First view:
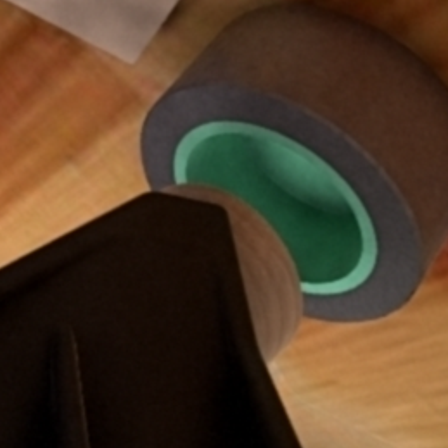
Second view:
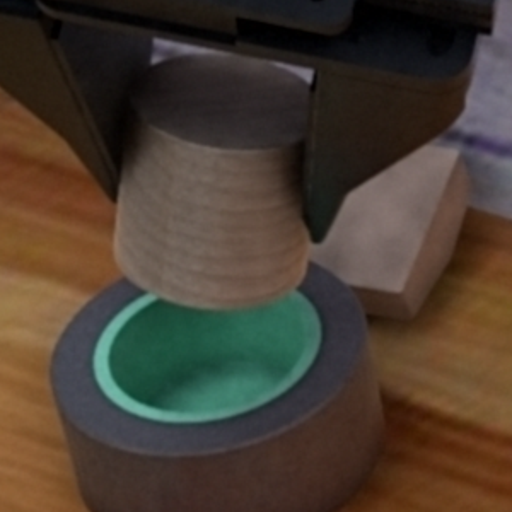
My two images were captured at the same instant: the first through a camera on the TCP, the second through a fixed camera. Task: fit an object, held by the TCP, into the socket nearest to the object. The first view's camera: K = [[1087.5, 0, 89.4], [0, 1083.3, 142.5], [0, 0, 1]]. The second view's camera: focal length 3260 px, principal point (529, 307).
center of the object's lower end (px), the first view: (216, 272)
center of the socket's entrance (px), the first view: (270, 210)
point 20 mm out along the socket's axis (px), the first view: (207, 295)
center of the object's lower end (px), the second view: (210, 258)
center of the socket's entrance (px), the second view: (207, 345)
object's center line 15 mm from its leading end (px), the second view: (219, 177)
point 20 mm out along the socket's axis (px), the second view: (185, 249)
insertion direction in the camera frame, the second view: [0.11, 0.77, 0.63]
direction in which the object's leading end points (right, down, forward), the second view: [-0.15, 0.84, 0.53]
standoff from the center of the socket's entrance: 18 mm
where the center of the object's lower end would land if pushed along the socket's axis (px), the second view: (228, 343)
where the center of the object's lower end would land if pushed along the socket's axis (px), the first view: (273, 198)

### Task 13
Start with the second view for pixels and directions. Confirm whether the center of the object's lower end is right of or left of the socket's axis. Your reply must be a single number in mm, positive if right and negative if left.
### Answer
3

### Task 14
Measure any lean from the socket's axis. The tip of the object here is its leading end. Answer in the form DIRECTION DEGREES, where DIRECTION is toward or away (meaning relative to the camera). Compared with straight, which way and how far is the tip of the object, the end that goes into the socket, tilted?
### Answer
toward 4

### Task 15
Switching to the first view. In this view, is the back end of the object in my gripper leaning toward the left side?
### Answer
Yes

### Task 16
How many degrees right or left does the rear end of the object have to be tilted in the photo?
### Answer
10° right.
